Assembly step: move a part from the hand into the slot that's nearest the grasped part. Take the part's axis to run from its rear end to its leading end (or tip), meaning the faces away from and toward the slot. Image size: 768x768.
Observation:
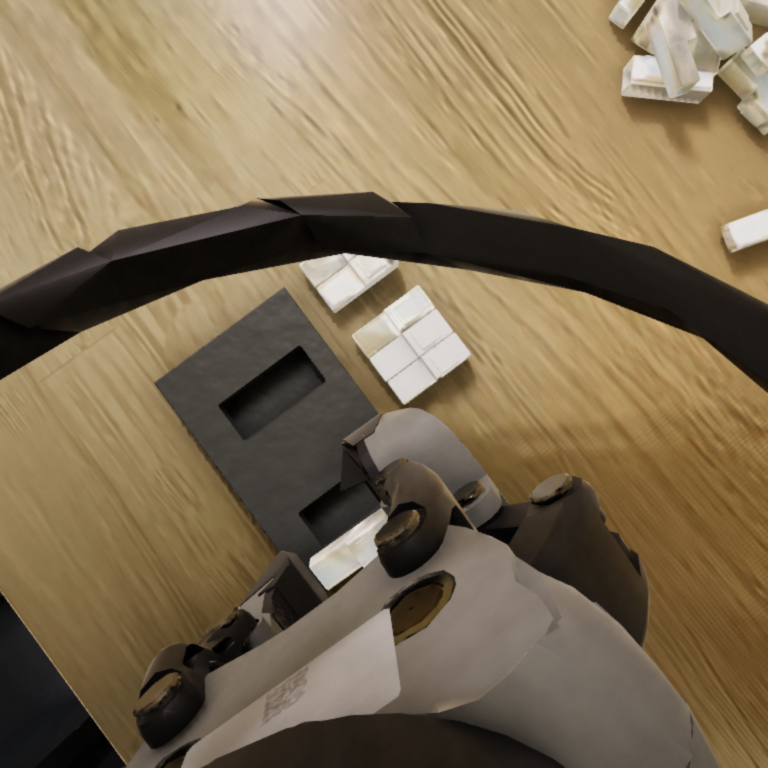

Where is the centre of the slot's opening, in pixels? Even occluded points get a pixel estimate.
(352, 500)

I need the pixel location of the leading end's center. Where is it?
(355, 544)

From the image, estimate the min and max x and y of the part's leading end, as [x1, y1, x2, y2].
[309, 506, 400, 581]

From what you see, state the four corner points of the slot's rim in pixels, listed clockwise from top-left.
(297, 513), (379, 451), (406, 488), (324, 549)

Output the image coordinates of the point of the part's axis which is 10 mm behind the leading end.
(356, 558)

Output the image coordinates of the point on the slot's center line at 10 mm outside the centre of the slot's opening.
(350, 505)

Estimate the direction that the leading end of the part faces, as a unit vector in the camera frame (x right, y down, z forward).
[-0.07, -0.14, 0.99]

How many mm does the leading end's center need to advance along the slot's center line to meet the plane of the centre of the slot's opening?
Hard to tell from nearly end-on: probably 0 to 10 mm. A look from the side would help.

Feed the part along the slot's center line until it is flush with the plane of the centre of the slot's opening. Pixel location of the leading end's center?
(355, 540)

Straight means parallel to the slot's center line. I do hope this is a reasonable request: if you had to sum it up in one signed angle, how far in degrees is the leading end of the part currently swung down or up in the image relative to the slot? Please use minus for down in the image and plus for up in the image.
+10°

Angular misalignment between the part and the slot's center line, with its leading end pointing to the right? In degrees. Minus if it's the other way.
-3

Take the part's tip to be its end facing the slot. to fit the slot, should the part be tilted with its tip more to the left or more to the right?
right

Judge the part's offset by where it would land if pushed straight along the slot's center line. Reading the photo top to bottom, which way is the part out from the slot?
Toward the bottom

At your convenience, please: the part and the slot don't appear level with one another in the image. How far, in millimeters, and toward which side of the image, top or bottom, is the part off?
Toward the bottom, 12 mm
